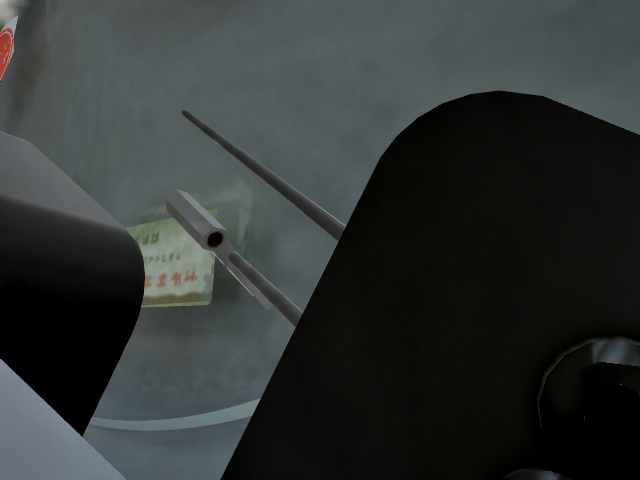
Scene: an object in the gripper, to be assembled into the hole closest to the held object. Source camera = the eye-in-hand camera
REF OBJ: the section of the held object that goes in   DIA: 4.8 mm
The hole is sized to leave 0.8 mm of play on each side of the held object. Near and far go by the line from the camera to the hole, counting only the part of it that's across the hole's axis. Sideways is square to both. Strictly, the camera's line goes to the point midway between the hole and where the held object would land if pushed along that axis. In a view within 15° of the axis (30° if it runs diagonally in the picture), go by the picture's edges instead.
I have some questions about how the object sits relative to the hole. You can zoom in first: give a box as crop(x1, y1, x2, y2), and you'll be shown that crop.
crop(180, 210, 280, 310)
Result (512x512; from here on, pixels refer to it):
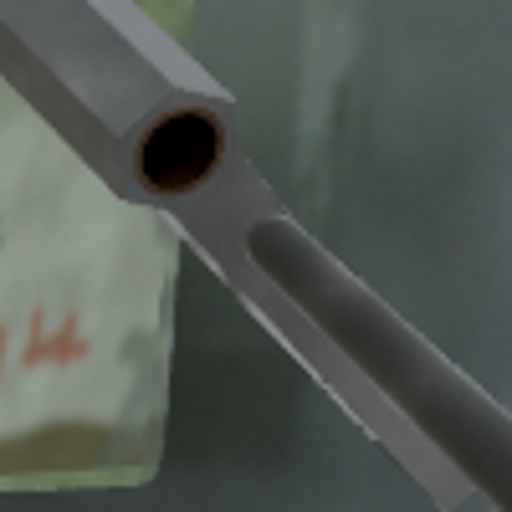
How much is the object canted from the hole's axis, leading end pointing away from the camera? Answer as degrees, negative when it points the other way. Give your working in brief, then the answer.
Leading end at (266, 236)
30 mm back along its center line: (419, 382)
If it were straight, that would be at (469, 439)
The difference has a component of 67.8 px nearer to the camera
At about 10.29 px/mm, that's 67.8 / 10.29 = 6.6 mm
Its rear end leans asin(6.6 / 30) = 13° that way, so its leading end points further from the camera
Final answer: 13
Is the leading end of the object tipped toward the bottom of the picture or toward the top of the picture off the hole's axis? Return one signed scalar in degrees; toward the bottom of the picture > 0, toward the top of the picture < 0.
1
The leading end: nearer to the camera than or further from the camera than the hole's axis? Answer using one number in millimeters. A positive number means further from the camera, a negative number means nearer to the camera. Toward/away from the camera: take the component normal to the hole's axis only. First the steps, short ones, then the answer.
Leading end at (266, 236), hole at (180, 151)
Gap along the axis ≈ 14.8 mm
Pushed straight in, it lands at (178, 148)
Its miss has a component of 2.9 px nearer to the camera
Scale that way ≈ 9.99 px/mm
Offset = 2.9 / 9.99 = 0.3 mm
Final answer: -0.3
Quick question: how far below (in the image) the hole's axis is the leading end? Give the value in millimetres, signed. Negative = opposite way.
-0.1
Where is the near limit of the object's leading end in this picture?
(248, 218)
